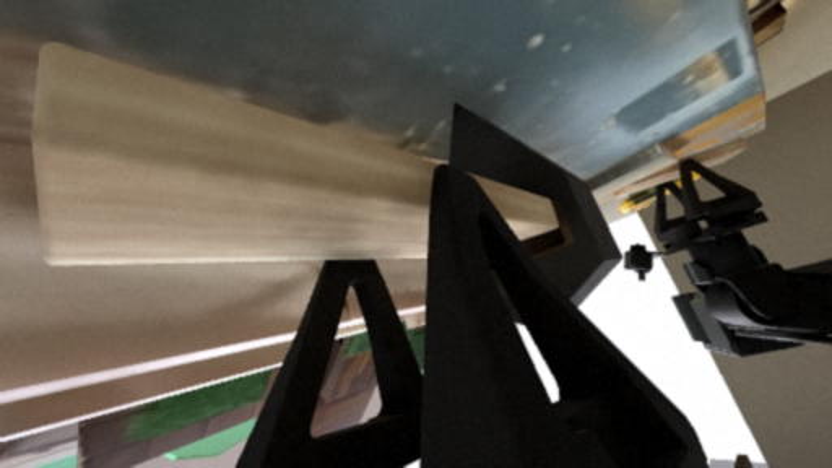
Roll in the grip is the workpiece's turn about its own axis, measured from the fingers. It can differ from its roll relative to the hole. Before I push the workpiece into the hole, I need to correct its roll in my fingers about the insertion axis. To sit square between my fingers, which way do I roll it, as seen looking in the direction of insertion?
Counterclockwise
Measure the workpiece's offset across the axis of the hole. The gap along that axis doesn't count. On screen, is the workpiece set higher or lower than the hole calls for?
higher
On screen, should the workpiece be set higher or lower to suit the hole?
lower
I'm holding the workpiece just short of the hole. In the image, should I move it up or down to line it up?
down
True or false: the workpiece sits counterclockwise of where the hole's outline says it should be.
False.
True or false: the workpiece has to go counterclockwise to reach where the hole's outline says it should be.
True.
